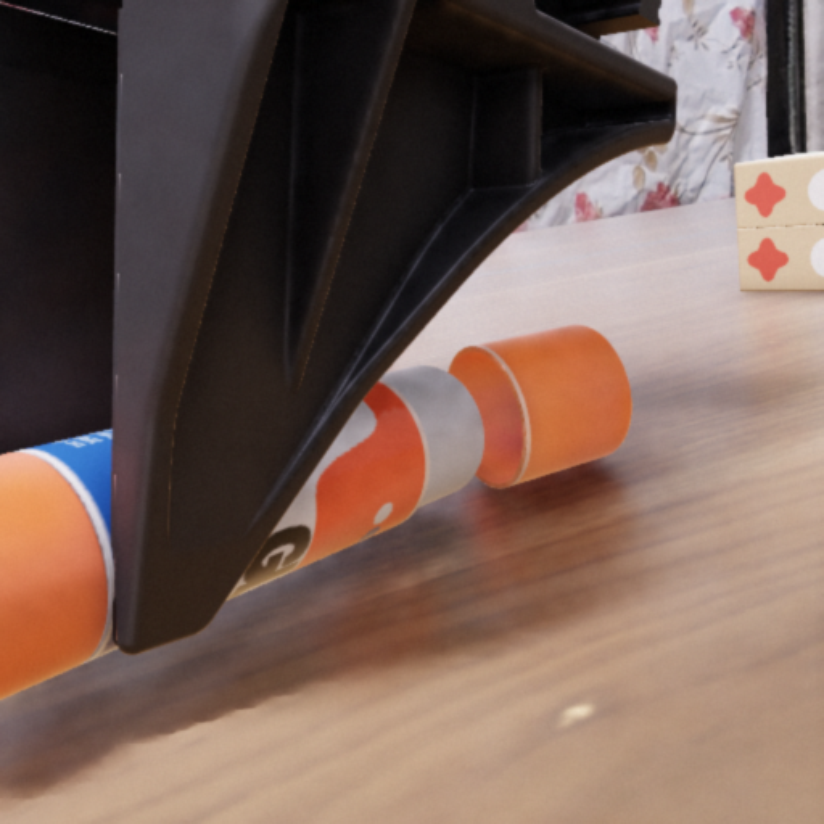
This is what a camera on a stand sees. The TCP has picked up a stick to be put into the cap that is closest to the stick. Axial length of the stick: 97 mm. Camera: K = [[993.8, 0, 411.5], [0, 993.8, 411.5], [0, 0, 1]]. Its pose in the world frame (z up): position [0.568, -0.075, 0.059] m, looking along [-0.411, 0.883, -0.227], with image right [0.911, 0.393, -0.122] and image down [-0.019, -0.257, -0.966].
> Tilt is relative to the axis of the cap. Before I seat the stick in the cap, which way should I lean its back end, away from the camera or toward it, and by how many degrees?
Away from the camera, by 25 degrees.
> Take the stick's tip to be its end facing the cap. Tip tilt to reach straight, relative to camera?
25° toward the camera.
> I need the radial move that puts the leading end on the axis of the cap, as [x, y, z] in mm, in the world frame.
[0.0, 0.0, -0.3]
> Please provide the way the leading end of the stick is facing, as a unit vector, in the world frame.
[0.23, 0.97, -0.08]
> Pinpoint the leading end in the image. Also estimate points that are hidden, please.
[429, 430]
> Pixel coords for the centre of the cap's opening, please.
[483, 417]
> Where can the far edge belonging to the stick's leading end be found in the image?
[381, 444]
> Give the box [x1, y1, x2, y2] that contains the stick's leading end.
[377, 365, 484, 494]
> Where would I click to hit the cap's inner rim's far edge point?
[451, 426]
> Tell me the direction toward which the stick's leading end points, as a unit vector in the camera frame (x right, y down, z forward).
[0.60, -0.18, 0.78]
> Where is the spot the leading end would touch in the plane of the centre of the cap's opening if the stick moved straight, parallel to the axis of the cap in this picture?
[483, 416]
